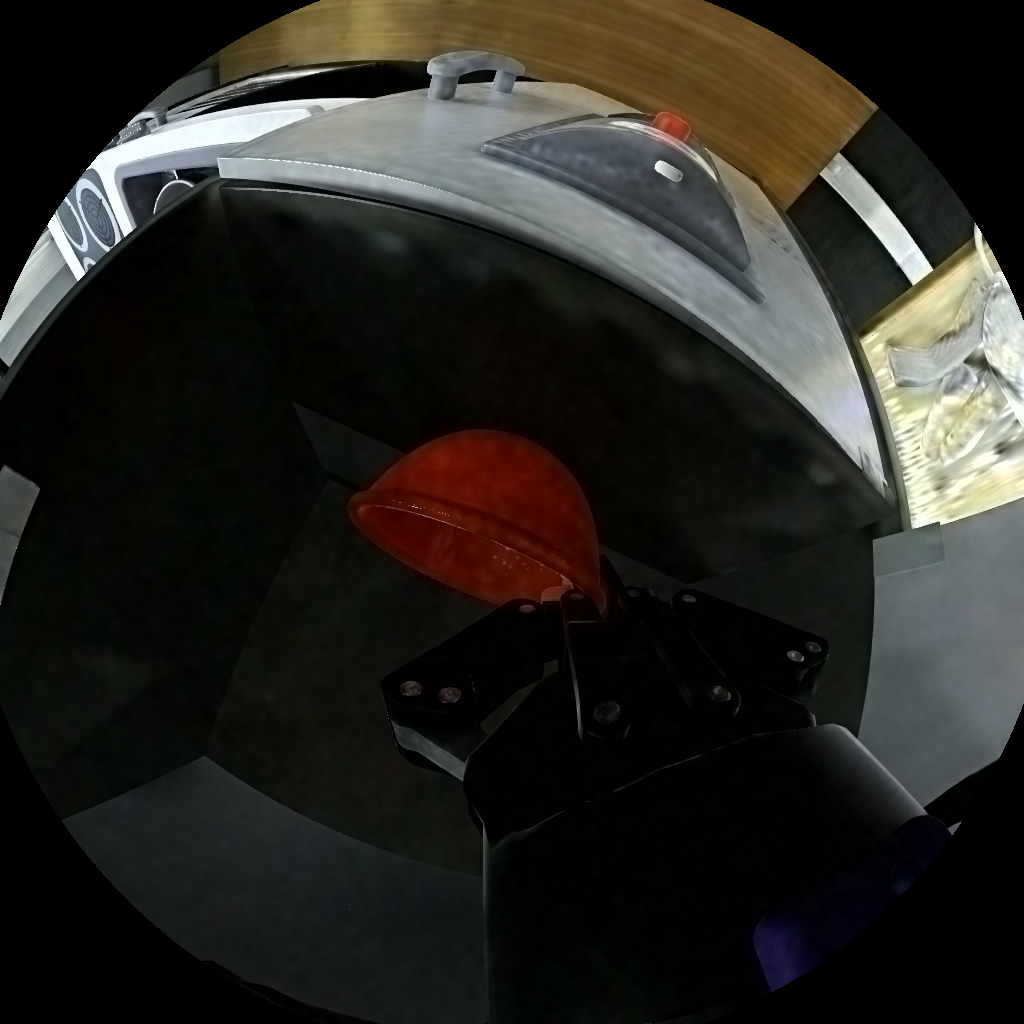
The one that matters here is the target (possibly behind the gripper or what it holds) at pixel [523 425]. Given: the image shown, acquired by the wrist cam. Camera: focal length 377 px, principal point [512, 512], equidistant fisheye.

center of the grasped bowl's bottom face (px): [512, 468]
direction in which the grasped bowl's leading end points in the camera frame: [0.34, -0.86, 0.38]
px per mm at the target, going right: 2.5
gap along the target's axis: 4.2 mm
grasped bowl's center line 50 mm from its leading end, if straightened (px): [468, 567]
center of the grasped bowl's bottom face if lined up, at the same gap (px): [519, 433]
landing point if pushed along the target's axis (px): [515, 461]
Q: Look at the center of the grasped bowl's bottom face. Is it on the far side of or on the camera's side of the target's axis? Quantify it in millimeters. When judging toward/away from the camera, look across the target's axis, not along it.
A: far side, 28.7 mm
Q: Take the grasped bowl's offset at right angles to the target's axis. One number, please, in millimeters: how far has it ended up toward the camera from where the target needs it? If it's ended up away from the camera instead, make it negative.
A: -28.7 mm
